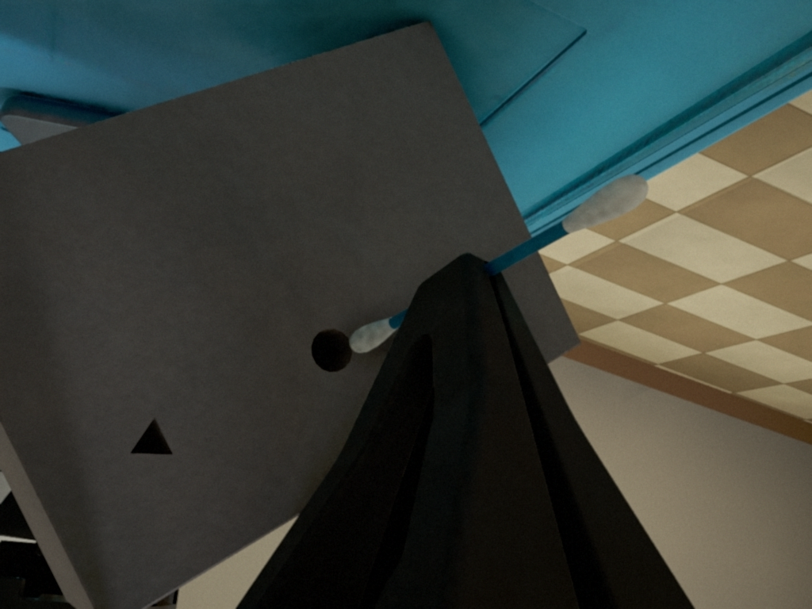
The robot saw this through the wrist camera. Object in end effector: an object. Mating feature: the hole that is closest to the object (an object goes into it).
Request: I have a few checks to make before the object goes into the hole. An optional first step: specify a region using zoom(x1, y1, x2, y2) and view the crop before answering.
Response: zoom(280, 280, 410, 410)
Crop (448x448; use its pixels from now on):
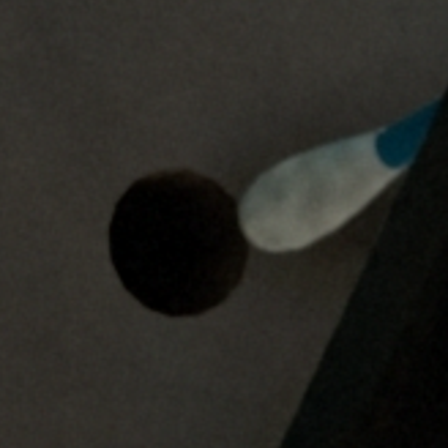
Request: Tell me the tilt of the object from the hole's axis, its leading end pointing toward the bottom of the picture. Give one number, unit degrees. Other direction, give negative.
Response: +6
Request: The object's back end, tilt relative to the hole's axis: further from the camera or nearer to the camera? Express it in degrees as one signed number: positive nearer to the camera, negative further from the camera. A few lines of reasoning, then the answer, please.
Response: If it were straight, the object would be seen about 26° from end-on
It's seen about 35° from end-on
Its back end leans 35 - 26 = 9° further from the camera, so its leading end points nearer to the camera
So: -9
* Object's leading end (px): (257, 224)
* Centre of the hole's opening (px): (179, 242)
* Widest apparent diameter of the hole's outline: 152 px
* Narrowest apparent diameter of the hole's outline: 137 px
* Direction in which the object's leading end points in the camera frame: [-0.55, 0.32, 0.77]
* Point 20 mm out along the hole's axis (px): (321, 193)
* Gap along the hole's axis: 10.5 mm
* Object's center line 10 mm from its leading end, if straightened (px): (332, 198)
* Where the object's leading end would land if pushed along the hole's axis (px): (185, 248)
